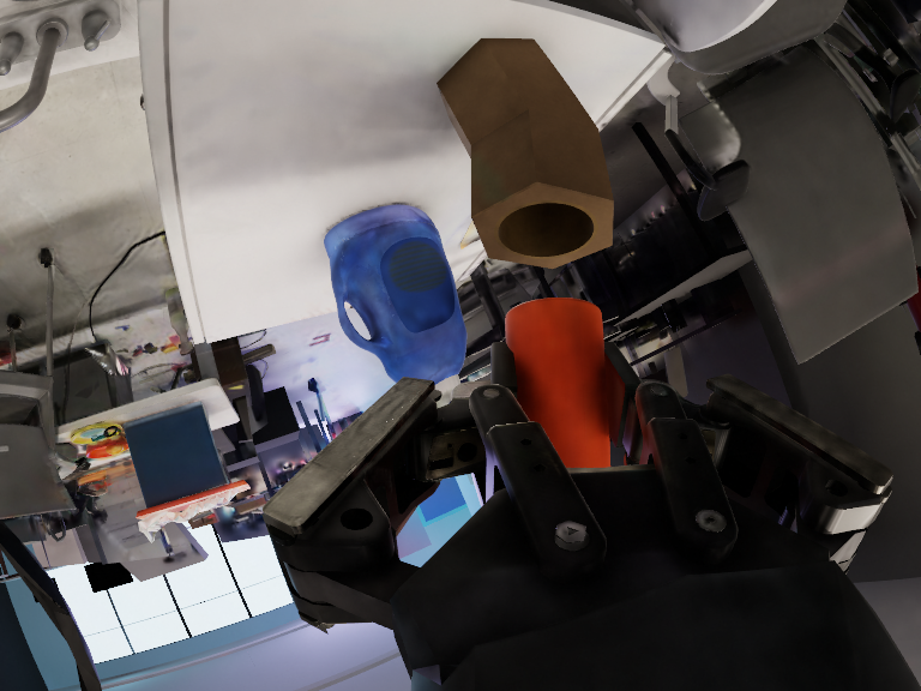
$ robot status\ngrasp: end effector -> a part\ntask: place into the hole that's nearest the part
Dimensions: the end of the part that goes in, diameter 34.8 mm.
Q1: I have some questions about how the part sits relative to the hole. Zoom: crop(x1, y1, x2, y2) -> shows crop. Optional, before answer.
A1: crop(300, 110, 700, 510)
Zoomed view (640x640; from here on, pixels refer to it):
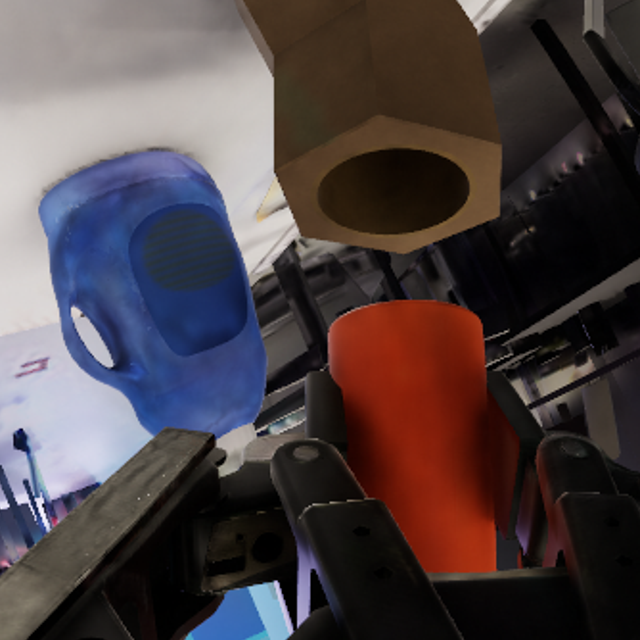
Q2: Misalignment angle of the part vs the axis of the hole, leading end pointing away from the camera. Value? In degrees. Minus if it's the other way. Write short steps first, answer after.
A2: If it were straight, the part would be seen about 66° from end-on
It's seen about 70° from end-on
Its tail end leans 70 - 66 = 4° away from the camera, so its leading end points toward the camera
So: -4
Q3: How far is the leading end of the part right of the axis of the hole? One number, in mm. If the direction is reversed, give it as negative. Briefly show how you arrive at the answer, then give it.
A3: Leading end at (405, 326), hole at (393, 195)
Gap along the axis ≈ 33.6 mm
Pushed straight in, it lands at (394, 200)
Its miss has a component of 0.6 px right
Scale that way ≈ 4.11 px/mm
Offset = 0.6 / 4.11 = 0.1 mm
So: 0.1
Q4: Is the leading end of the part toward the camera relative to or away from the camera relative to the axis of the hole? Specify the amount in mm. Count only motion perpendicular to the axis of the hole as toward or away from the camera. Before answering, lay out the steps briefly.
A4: Leading end at (405, 326), hole at (393, 195)
Gap along the axis ≈ 33.6 mm
Pushed straight in, it lands at (394, 200)
Its miss has a component of 5.3 px away from the camera
Scale that way ≈ 2.27 px/mm
Offset = 5.3 / 2.27 = 2.3 mm
So: 2.3 mm away
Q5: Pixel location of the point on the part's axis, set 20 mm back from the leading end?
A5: (409, 413)
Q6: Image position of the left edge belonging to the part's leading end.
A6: (328, 330)
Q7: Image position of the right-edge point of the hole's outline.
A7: (470, 189)
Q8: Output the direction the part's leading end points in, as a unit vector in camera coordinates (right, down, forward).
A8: [0.01, -0.96, 0.28]
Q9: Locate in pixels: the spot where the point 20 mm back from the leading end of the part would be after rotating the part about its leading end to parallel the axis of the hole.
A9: (410, 411)
